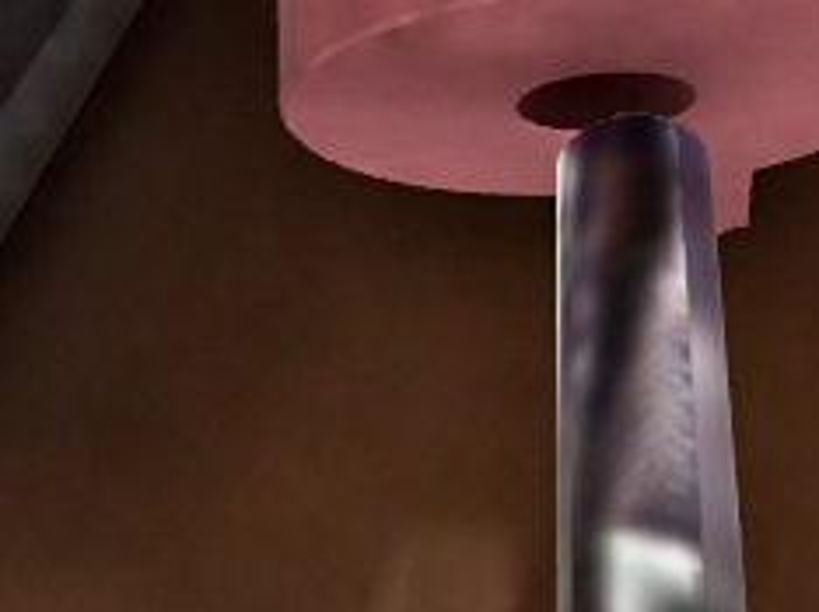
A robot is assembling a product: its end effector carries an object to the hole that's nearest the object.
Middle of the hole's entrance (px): [607, 102]
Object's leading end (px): [632, 142]
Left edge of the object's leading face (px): [568, 146]
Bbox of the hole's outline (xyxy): [516, 71, 697, 131]
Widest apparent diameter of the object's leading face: 129 px
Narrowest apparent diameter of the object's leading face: 80 px
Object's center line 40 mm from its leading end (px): [650, 569]
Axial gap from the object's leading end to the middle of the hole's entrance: 4 mm
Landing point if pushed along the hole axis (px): [629, 93]
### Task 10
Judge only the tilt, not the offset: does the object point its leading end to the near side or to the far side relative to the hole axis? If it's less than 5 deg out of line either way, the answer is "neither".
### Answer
Far side
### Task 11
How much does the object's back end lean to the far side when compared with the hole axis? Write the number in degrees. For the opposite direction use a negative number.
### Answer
-21
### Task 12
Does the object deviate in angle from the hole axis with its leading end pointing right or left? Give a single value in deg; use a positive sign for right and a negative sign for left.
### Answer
1
